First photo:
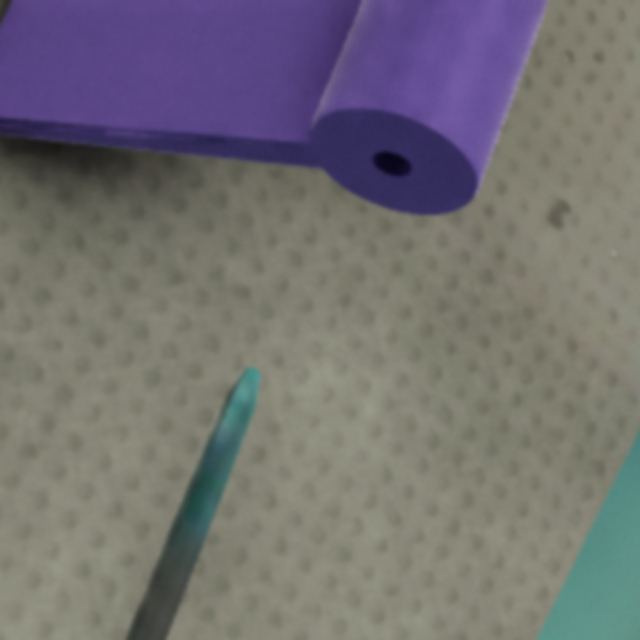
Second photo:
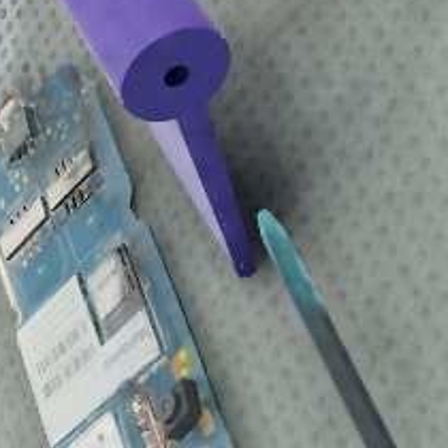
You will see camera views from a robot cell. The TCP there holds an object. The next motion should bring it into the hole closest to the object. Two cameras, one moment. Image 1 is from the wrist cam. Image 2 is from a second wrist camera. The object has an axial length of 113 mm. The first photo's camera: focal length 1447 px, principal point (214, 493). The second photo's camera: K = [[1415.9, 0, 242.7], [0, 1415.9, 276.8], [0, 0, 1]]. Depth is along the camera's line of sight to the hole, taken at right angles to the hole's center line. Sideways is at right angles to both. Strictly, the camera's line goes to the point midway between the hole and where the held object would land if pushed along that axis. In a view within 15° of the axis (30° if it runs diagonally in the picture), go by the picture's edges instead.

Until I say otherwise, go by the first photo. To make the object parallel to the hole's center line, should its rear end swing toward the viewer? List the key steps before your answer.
If it were straight, the object would be seen about 69° from end-on
It's seen about 63° from end-on
Its rear end leans 69 - 63 = 6° toward the viewer, so its leading end points away from the viewer
Answer: no
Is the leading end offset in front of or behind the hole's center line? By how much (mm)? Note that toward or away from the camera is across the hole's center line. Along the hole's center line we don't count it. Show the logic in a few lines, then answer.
The first photo: leading end at (252, 371), hole at (392, 164)
The second photo: leading end at (263, 214), hole at (176, 76)
Let g be the gap along the axis, d the offset away from the first photo's camera, and s the offset to the right in the first photo
s ≈ -5.7 mm
In the first photo it looks 25.1 mm out along the axis: 0.86 g + 0.51 d + 0.01 s = 25.1
In the second photo it looks -0.4 mm across the axis (right is positive): 0.78 d + 0.62 s = -0.4
Solving: g = 26.9 mm, d = 4.0 mm
Answer: 4.0 mm behind
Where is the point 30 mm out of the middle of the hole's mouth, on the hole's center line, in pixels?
(297, 405)
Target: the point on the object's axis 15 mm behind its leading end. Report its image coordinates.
(203, 493)
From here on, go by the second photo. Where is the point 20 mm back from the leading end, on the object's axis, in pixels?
(311, 309)
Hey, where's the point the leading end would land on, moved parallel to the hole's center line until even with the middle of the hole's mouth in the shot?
(190, 101)
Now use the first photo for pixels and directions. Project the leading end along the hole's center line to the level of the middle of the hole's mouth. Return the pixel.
(337, 162)
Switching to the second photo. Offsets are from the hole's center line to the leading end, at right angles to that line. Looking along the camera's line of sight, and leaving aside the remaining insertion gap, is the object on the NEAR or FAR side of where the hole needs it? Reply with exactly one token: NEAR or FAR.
FAR
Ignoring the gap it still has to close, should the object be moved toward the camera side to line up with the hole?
Yes
